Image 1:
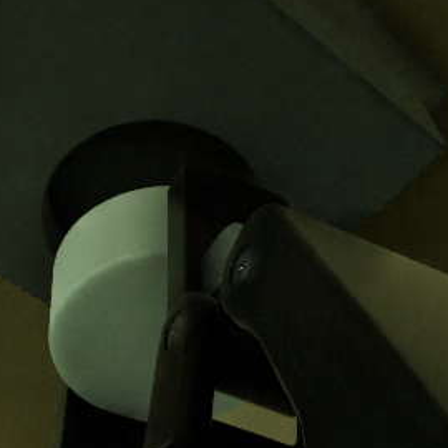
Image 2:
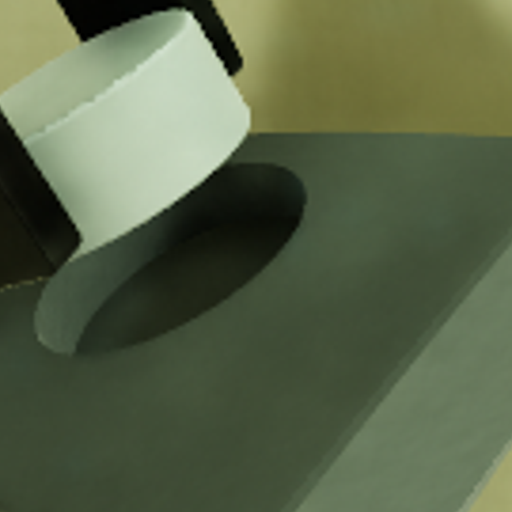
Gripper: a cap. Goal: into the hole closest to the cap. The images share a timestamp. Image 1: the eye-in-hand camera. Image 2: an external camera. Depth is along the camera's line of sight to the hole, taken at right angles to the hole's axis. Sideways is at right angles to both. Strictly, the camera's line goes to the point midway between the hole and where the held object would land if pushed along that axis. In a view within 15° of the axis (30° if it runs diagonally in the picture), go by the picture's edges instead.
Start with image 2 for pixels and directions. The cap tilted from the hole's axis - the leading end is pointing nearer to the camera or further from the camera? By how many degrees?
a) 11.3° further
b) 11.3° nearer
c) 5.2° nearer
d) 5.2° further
c
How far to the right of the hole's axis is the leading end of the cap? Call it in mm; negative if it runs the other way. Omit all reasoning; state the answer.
-0.6
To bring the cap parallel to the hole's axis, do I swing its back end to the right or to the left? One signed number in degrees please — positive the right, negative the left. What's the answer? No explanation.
0.6
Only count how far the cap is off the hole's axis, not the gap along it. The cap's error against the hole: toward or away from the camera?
Away
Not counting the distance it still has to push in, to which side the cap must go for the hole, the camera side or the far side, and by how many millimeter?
To the camera side, 6.8 mm.
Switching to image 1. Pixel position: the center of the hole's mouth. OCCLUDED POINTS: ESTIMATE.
[153, 220]
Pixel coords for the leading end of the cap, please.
[167, 277]
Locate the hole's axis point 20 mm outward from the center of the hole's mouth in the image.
[152, 279]
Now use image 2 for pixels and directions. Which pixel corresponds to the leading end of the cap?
[118, 184]
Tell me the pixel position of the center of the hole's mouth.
[164, 251]
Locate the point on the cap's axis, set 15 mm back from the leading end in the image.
[65, 105]
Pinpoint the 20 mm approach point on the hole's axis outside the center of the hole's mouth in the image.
[98, 147]
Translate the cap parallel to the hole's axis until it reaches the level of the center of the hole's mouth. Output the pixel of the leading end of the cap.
[151, 237]
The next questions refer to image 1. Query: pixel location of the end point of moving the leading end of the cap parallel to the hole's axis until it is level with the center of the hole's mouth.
[167, 245]
